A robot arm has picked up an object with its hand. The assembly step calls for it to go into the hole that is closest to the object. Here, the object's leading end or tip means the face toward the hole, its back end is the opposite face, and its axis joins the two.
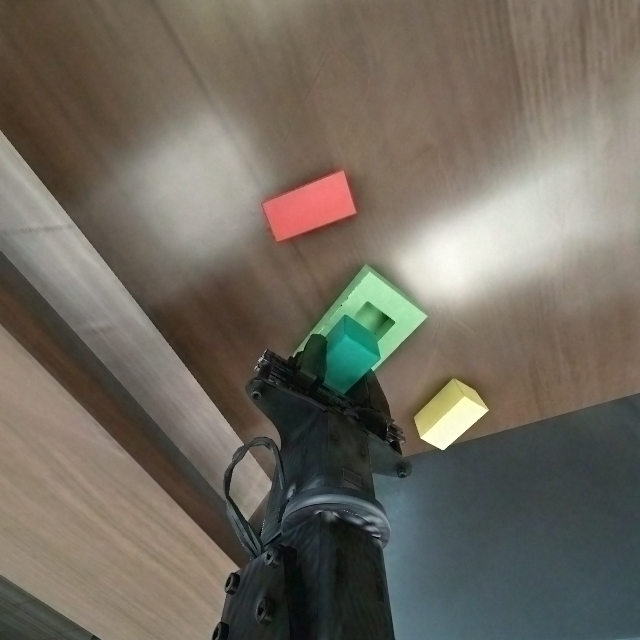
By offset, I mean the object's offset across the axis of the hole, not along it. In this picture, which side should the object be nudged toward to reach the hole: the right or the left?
It should be nudged toward the right.
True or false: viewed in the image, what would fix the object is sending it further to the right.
True
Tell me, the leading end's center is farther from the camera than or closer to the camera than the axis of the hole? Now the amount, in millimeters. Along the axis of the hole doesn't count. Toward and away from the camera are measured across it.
1.4 mm closer
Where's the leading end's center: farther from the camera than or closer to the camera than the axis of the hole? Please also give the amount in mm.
1.4 mm closer
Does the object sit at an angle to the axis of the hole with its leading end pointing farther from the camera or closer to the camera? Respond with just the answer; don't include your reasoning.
Closer
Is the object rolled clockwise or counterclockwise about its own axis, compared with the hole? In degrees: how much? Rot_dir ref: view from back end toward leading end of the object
0°
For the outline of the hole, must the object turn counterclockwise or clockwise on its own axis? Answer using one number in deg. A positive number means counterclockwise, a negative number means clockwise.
0
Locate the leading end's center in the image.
(335, 352)
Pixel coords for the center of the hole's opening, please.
(357, 339)
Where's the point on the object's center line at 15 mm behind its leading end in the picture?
(335, 364)
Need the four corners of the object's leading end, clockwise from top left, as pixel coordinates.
(345, 312), (377, 335), (327, 385), (297, 367)
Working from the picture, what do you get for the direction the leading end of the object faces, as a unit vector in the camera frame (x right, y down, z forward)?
[0.07, -0.46, 0.88]
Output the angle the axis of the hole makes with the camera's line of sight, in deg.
27
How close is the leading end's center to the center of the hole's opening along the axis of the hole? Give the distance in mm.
22.7 mm
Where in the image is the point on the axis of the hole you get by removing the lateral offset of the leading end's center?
(358, 352)
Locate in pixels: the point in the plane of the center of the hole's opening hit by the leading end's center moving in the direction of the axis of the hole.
(336, 338)
